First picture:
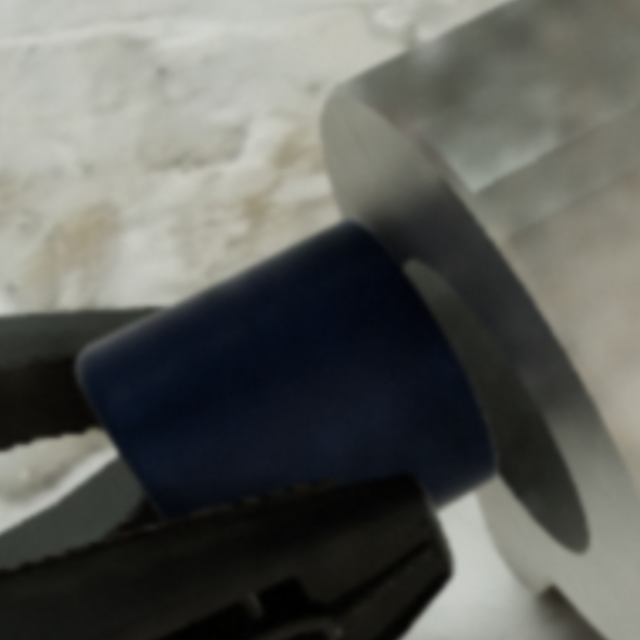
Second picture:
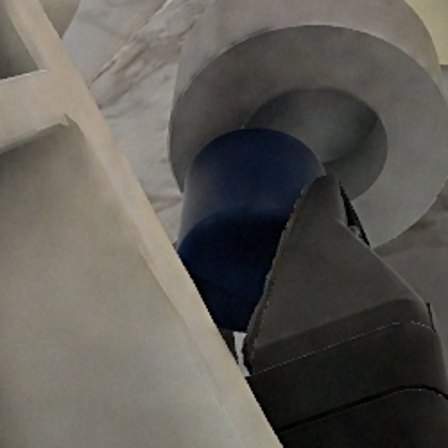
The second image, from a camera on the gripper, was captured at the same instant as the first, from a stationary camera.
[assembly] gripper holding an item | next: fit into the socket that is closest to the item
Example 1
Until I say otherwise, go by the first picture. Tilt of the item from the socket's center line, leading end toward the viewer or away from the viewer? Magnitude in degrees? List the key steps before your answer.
If it were straight, the item would be seen about 80° from end-on
It's seen about 79° from end-on
Its rear end leans 80 - 79 = 1° toward the viewer, so its leading end points away from the viewer
Answer: away, 1 deg
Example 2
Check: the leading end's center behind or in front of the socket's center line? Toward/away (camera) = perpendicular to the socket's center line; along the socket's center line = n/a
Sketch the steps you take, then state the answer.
The first picture: leading end at (420, 355), socket at (494, 415)
The second picture: leading end at (256, 187), socket at (312, 149)
Let g be the gap along the axis, d the offset away from the first picture's camera, and s the offset downward in the first picture
s ≈ -7.5 mm
In the first picture it looks 3.0 mm out along the axis: 0.98 g + 0.21 d + 0.01 s = 3.0
In the second picture it looks 6.2 mm out along the axis: 0.57 g + 0.77 d + 0.29 s = 6.2
Solving: g = 1.0 mm, d = 10.2 mm
Answer: behind
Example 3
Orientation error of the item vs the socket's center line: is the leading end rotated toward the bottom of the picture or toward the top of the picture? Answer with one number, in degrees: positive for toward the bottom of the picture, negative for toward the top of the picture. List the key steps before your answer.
Leading end at (420, 355)
20 mm back along its center line: (221, 464)
If it were straight, that would be at (224, 468)
The difference has a component of 4.3 px toward the top of the picture
At about 12.05 px/mm, that's 4.3 / 12.05 = 0.4 mm
Its rear end leans asin(0.4 / 20) = 1° that way, so its leading end points toward the bottom of the picture
Answer: 1
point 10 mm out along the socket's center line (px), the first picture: (391, 477)
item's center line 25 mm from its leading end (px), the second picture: (252, 275)
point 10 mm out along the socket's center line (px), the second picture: (314, 182)
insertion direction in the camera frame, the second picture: [-0.05, -0.46, 0.88]
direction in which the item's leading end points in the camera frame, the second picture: [-0.04, -0.44, 0.90]
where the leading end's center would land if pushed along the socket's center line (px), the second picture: (256, 184)
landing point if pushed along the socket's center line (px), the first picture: (429, 350)
